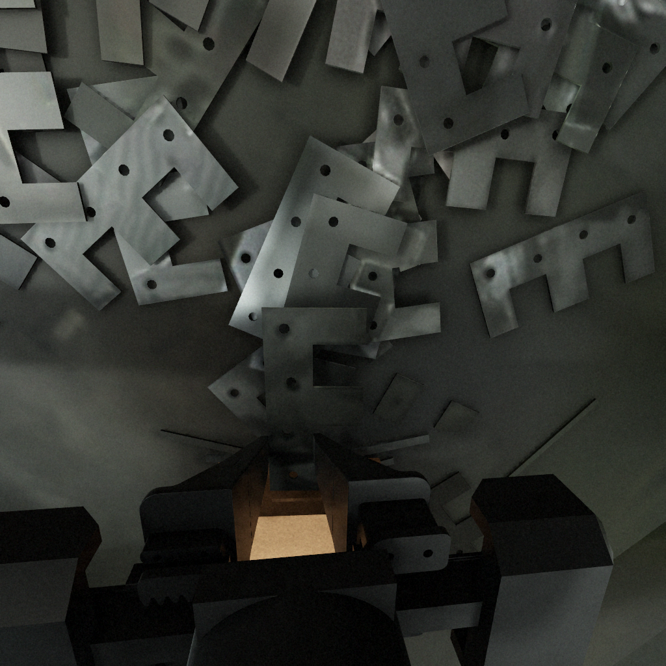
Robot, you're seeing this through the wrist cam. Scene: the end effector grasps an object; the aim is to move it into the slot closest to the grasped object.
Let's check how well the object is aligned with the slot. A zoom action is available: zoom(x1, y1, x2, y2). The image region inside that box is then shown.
zoom(150, 250, 480, 580)
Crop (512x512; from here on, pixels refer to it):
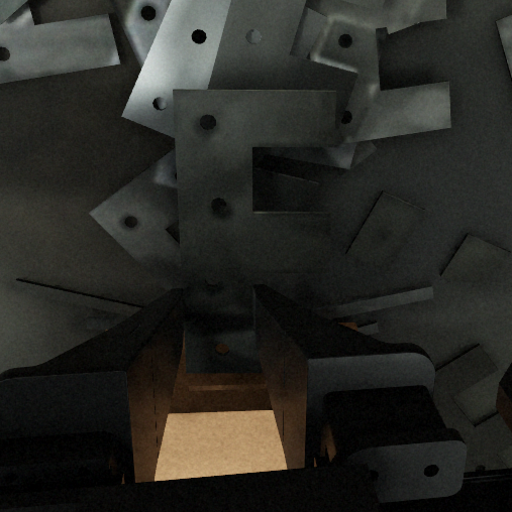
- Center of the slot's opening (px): [256, 386]
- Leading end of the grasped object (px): [255, 371]
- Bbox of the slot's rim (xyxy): [188, 381, 323, 391]
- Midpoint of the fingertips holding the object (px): [222, 295]
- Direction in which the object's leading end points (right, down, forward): [-0.01, 0.95, 0.30]
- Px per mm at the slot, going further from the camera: 2.0
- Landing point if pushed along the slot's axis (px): [255, 397]
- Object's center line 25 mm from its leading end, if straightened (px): [256, 312]
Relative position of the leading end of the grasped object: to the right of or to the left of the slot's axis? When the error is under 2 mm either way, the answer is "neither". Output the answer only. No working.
neither
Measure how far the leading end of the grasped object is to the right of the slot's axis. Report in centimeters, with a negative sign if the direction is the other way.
-0.03
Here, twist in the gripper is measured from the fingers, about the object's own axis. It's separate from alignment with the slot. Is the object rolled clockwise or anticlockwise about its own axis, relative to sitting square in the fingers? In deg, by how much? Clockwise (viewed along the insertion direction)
Clockwise, 5.8 degrees
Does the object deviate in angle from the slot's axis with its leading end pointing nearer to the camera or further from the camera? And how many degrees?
Nearer, 1.2 degrees
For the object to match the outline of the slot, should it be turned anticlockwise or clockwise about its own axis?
Anticlockwise
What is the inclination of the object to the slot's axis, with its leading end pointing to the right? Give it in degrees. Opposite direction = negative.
0.9
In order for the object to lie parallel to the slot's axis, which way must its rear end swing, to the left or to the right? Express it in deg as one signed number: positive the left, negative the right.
-0.9
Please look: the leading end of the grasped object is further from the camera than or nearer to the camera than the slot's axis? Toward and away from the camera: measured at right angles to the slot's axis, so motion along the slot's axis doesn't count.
Nearer
